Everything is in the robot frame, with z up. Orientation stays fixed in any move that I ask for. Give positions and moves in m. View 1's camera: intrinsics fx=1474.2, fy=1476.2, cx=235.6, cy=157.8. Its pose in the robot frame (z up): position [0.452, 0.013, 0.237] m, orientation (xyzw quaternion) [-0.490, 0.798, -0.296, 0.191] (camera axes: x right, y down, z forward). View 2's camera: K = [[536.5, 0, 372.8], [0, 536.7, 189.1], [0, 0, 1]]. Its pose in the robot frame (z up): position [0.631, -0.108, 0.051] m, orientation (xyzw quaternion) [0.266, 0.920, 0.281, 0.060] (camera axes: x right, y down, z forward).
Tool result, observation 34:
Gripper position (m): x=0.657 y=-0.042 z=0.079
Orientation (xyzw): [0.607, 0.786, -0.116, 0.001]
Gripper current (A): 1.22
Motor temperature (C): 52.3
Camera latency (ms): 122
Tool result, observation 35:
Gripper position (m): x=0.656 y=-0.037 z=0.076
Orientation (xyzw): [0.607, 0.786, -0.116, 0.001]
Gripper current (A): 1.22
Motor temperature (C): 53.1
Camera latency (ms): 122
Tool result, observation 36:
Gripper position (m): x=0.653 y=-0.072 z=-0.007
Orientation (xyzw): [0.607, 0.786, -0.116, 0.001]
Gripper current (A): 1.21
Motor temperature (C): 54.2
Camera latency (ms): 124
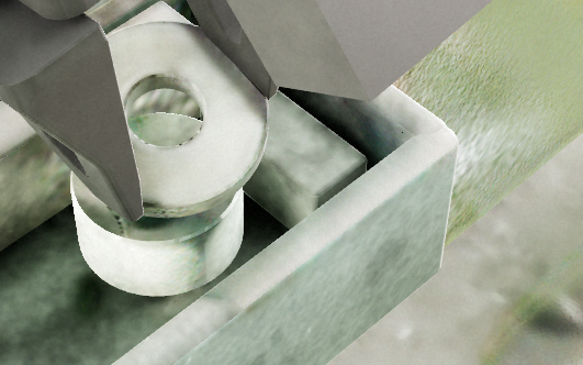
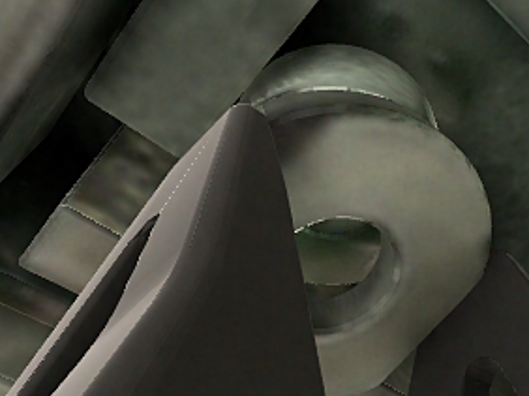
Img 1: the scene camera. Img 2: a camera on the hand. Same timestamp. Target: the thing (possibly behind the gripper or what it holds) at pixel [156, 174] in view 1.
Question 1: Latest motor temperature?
54.2 C

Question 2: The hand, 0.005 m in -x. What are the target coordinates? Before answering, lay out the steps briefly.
Now at x=0.653 y=-0.072 z=-0.007
Move by x=-0.005 y=0.000 z=0.000
x: 0.653 - 0.005 = 0.648
y: -0.072 + 0.000 = -0.072
z: -0.007 + 0.000 = -0.007
So: x=0.648 y=-0.072 z=-0.007
